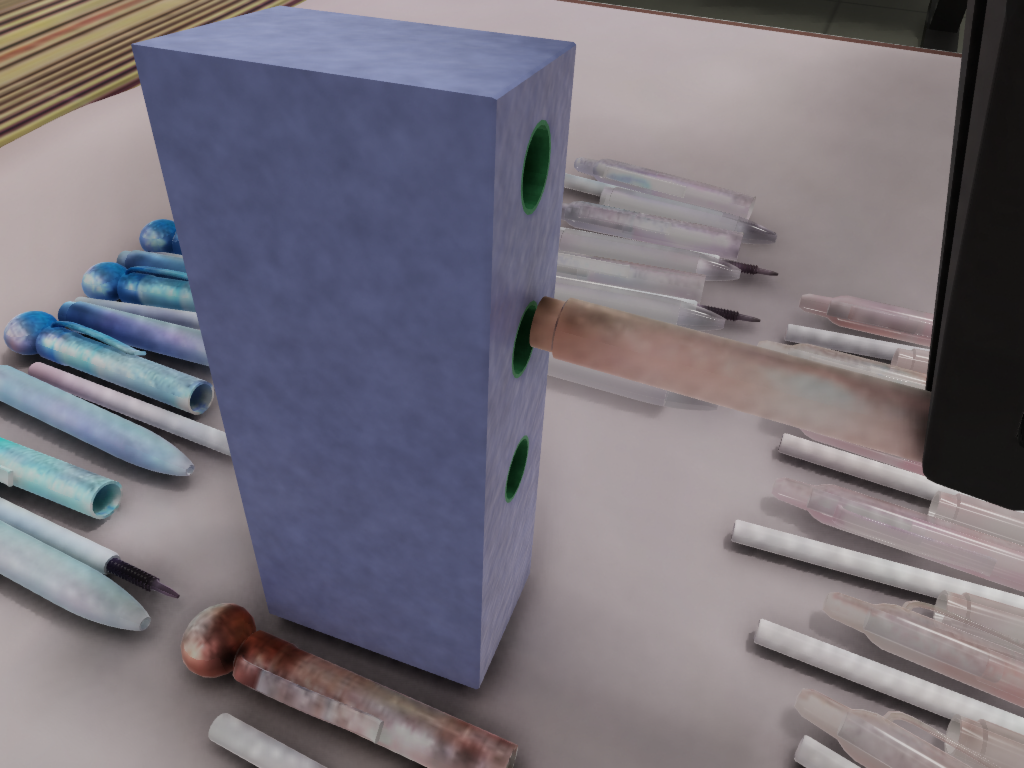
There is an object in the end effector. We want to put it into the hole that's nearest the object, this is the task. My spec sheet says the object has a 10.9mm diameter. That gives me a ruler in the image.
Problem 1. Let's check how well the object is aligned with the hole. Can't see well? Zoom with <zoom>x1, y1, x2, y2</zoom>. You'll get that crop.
<zoom>420, 150, 750, 480</zoom>
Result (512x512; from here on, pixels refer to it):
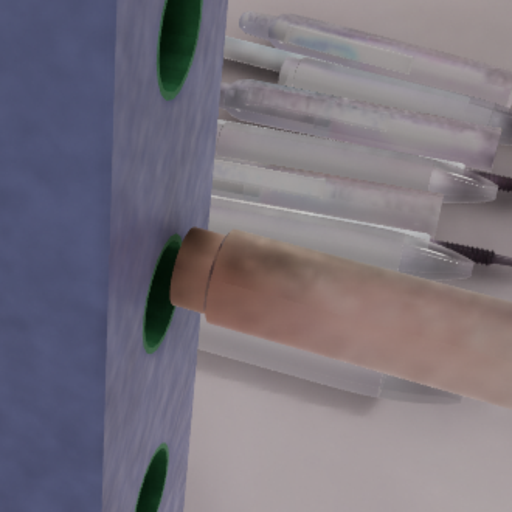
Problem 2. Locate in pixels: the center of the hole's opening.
(163, 294)
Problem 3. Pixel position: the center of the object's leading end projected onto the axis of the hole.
(178, 297)
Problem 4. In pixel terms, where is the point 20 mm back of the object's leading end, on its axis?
(356, 313)
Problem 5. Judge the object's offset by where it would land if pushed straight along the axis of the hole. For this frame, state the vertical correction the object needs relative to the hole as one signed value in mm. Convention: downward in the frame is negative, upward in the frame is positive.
-3.6 mm
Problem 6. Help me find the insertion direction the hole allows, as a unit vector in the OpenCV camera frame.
[-0.94, -0.24, 0.25]
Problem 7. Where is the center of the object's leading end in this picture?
(184, 266)
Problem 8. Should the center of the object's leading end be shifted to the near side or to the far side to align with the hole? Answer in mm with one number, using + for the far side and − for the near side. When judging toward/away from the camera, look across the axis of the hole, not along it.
+0.7
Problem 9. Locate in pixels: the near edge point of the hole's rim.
(149, 291)
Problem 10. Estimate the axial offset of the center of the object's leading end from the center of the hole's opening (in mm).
1.8
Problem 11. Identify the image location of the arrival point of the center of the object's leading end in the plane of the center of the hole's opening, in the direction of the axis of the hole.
(169, 263)
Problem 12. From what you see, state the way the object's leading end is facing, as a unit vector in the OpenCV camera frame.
[-0.93, -0.28, 0.25]
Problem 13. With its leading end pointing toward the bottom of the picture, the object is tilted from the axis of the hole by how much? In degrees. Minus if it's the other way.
-2
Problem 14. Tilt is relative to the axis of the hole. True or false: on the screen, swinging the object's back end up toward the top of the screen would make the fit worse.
False
